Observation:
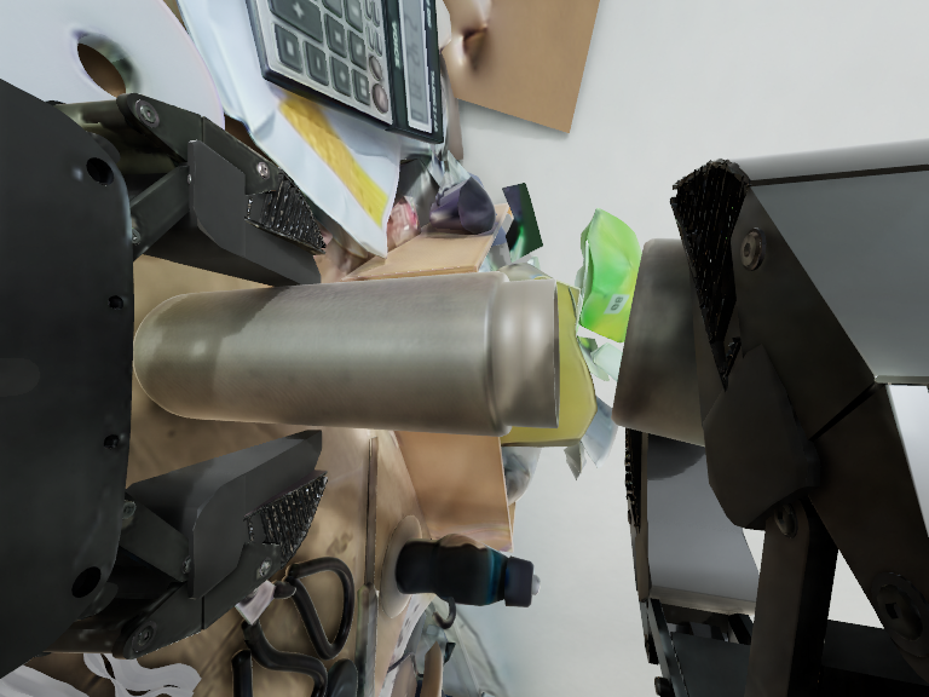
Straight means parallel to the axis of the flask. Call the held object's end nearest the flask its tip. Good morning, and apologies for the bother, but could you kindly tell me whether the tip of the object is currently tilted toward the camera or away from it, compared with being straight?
Away

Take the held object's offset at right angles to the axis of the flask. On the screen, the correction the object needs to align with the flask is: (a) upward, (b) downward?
(b) downward

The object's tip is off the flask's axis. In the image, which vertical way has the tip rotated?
Up
